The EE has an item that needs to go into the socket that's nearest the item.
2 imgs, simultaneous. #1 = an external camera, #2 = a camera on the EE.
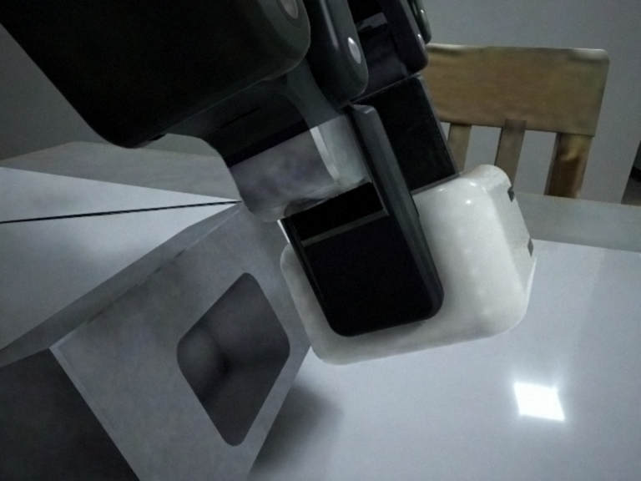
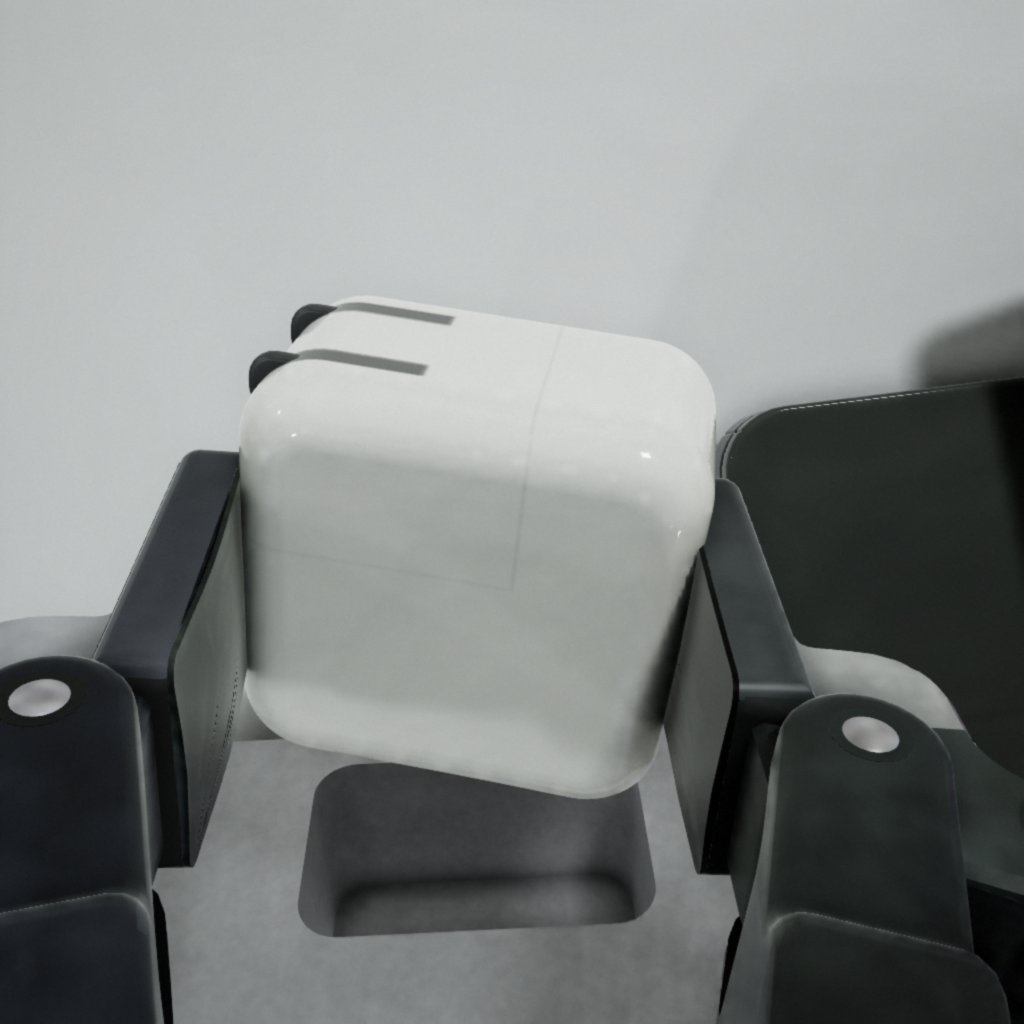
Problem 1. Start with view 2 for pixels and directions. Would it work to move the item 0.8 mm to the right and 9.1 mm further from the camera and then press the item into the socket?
Not yet. Swing the item's back end 8° to the left, pivoting on its leading end. Roll it 11° anticlockwise, as seen from its back end. Then make that move, and slide it straight in.
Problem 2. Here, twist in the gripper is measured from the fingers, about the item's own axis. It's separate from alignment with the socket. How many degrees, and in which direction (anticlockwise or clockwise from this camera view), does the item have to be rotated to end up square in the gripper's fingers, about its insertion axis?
10°, anticlockwise
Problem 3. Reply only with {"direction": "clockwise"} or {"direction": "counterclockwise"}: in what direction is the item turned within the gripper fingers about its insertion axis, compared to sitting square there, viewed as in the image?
{"direction": "clockwise"}
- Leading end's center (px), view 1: [330, 284]
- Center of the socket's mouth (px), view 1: [242, 349]
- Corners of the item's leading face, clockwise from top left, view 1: [269, 257], [343, 222], [375, 304], [312, 366]
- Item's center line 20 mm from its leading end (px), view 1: [403, 262]
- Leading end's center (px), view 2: [460, 706]
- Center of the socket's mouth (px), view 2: [476, 837]
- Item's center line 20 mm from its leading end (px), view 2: [475, 567]
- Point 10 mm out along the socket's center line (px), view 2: [472, 785]
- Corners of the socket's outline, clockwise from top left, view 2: [318, 766], [632, 751], [662, 921], [292, 939]
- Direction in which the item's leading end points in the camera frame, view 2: [-0.10, 0.85, 0.52]
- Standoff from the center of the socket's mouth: 32.2 mm
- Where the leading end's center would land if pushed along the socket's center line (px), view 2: [474, 890]
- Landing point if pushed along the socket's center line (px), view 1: [227, 320]
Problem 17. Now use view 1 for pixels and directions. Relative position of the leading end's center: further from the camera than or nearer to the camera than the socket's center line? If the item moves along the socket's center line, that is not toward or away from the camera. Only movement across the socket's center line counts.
Nearer
